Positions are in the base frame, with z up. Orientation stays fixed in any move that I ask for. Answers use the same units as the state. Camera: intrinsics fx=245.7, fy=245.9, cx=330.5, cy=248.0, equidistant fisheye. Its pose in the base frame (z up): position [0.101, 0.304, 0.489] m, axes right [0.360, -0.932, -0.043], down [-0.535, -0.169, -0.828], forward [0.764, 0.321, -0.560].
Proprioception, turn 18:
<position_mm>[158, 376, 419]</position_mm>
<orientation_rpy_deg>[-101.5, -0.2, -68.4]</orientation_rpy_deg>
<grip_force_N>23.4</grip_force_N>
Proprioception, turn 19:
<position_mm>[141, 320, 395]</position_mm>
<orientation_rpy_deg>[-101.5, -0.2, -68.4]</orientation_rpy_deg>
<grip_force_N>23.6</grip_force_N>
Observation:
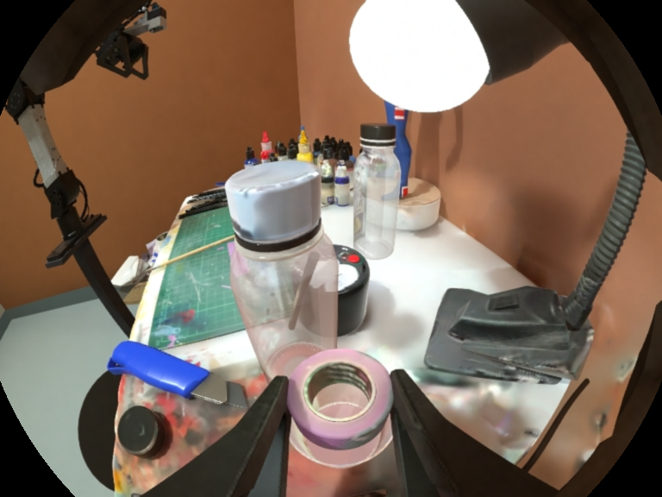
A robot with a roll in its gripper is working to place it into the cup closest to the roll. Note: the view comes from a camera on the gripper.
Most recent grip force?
23.6 N

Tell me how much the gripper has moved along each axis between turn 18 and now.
[-17, -56, -24]

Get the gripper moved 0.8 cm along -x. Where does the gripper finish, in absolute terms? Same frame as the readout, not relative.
[133, 320, 395]

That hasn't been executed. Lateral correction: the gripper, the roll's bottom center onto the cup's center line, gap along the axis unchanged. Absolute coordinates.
[141, 320, 395]
